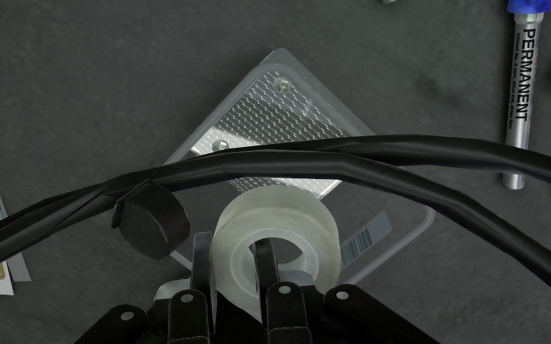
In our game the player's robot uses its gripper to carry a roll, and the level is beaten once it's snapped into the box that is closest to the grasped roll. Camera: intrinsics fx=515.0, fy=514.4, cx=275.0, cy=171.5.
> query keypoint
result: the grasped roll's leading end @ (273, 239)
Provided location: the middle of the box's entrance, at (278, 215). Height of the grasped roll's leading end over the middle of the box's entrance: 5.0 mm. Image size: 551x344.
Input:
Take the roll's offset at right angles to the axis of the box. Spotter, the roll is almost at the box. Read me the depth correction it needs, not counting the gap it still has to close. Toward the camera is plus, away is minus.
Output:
+9.5 mm

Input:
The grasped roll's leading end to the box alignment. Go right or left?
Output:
right

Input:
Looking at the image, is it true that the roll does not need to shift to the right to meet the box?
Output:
No

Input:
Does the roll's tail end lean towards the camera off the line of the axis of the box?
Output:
yes

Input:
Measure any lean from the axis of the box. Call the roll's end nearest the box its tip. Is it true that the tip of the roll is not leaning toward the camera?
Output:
Yes
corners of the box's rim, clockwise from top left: (272, 61), (435, 214), (282, 332), (126, 216)
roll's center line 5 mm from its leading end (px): (273, 246)
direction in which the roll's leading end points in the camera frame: [0.05, -0.42, 0.91]
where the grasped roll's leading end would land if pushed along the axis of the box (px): (274, 233)
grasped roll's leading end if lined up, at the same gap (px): (277, 221)
